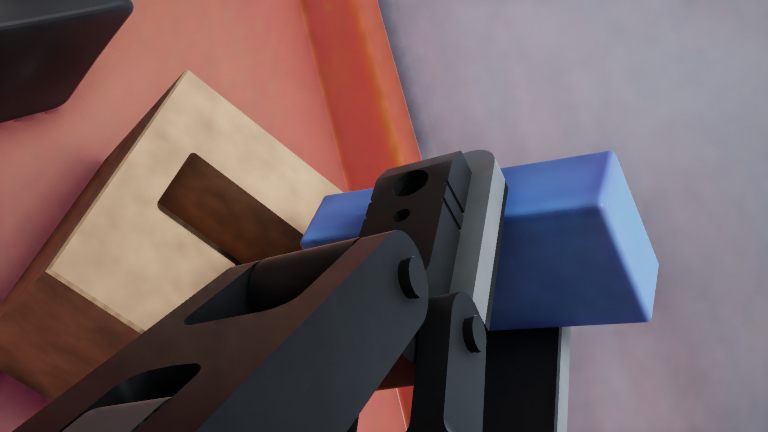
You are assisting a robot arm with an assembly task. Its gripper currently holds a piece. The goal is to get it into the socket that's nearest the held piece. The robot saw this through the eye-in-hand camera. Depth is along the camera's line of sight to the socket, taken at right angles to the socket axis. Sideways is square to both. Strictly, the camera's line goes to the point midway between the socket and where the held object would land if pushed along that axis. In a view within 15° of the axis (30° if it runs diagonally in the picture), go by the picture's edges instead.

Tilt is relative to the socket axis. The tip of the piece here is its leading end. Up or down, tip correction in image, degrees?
Down 21.4°
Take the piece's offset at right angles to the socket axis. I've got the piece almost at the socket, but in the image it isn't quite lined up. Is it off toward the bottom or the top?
bottom
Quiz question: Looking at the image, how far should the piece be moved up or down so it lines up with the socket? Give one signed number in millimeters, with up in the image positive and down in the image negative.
+20 mm
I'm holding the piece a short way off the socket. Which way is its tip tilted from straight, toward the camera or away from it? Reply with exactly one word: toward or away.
toward
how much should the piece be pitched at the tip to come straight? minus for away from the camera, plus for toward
-7.2°
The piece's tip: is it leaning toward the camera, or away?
toward
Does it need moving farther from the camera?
No.
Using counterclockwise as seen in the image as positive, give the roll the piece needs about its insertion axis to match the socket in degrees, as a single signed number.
1.6
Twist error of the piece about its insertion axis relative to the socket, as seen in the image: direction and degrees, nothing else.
clockwise 1.6°
